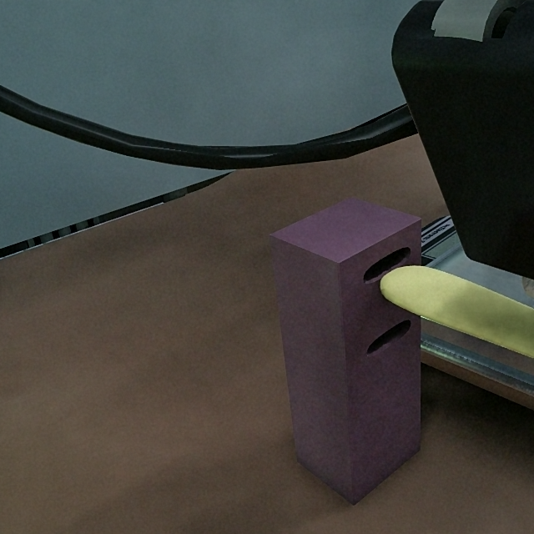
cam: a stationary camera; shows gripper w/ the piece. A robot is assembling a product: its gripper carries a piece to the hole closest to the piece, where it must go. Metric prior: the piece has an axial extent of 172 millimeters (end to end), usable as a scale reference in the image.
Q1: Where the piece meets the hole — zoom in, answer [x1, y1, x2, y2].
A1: [294, 150, 534, 390]
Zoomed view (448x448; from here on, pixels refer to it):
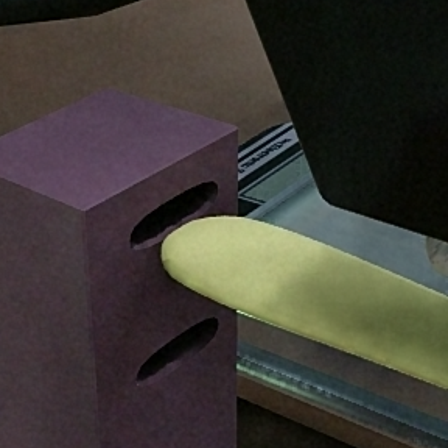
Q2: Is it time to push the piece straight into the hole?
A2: Not yet. Shift the piece 3.1 mm up in the image and 2.1 mm toward the camera. Then slide it straight in.
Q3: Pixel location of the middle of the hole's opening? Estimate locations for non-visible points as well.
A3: (175, 214)
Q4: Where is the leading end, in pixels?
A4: (175, 233)
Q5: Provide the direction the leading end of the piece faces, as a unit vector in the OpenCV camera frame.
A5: [-0.64, -0.30, 0.71]
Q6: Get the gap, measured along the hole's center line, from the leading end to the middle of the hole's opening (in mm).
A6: 0.1
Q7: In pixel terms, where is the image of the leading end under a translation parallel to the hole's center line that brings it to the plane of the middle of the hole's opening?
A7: (174, 233)
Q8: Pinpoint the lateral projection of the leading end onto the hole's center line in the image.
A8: (175, 215)
